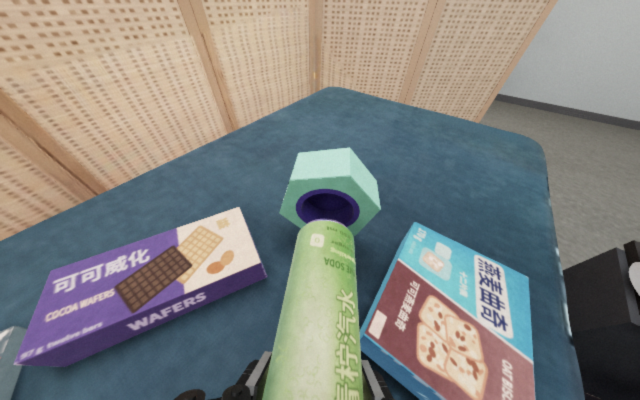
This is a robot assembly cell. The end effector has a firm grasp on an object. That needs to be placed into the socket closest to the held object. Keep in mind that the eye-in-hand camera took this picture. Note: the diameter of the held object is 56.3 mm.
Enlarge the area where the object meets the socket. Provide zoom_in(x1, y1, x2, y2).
zoom_in(120, 80, 440, 400)
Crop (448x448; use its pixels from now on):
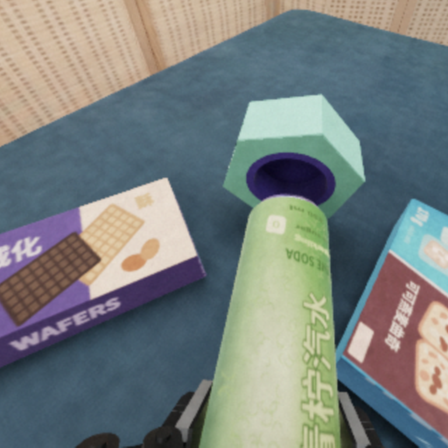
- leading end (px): (288, 216)
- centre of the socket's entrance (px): (290, 184)
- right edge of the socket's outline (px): (326, 188)
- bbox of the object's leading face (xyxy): [254, 193, 322, 237]
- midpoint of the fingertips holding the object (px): (272, 412)
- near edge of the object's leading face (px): (290, 193)
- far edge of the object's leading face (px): (286, 236)
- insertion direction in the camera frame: [0.10, -0.73, 0.67]
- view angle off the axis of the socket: 51°
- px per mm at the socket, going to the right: 1.2
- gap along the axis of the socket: 31.7 mm
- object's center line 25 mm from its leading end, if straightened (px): (285, 248)
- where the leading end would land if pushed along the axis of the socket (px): (291, 183)
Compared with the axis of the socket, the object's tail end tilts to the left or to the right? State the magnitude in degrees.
1° right
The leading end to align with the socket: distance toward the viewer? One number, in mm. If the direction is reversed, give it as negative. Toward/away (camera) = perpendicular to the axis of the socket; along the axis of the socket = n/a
-1.5
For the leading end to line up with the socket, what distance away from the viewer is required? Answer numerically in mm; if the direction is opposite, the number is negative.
+1.5
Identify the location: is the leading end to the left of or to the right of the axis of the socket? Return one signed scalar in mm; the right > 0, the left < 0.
+1.0
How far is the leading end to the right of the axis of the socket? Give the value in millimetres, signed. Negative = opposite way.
+1.0
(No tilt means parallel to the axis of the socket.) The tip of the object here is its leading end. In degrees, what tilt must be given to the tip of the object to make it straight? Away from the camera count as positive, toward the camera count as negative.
-6°
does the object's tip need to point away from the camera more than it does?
no
